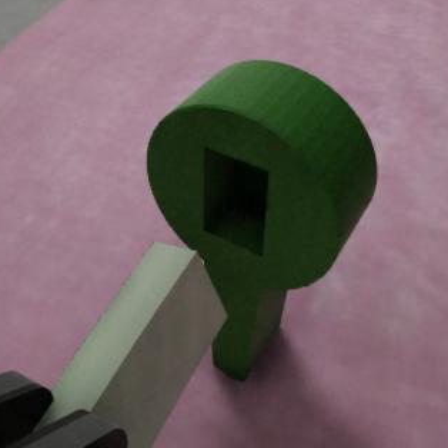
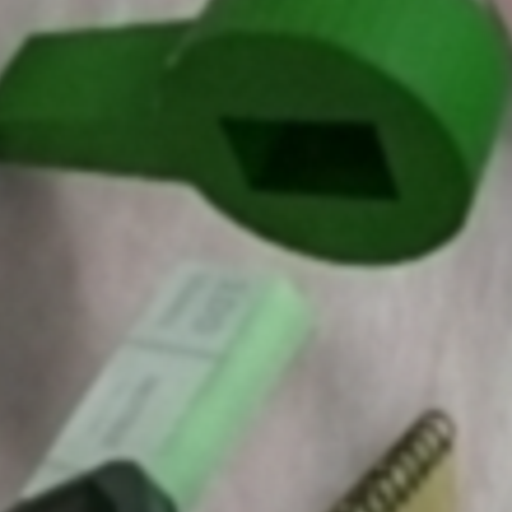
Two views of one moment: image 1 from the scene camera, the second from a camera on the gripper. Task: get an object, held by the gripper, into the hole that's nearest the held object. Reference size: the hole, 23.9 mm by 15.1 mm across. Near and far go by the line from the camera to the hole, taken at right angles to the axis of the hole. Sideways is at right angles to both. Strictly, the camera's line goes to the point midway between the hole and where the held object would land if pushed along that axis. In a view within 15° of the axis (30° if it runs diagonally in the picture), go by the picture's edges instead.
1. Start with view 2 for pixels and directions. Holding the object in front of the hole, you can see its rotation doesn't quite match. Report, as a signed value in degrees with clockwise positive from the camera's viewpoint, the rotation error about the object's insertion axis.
-15 degrees

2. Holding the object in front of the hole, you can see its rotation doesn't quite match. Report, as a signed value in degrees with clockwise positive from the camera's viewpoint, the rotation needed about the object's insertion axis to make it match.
+15 degrees

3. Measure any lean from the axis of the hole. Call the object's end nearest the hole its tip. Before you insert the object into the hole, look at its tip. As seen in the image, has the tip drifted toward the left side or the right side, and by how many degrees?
The right side, 7 degrees

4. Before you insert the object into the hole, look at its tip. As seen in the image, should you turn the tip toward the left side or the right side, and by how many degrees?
The left side, 7 degrees

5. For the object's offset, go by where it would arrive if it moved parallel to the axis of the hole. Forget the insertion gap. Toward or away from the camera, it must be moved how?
Toward the camera

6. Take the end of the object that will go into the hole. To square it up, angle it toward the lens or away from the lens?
Away from the lens
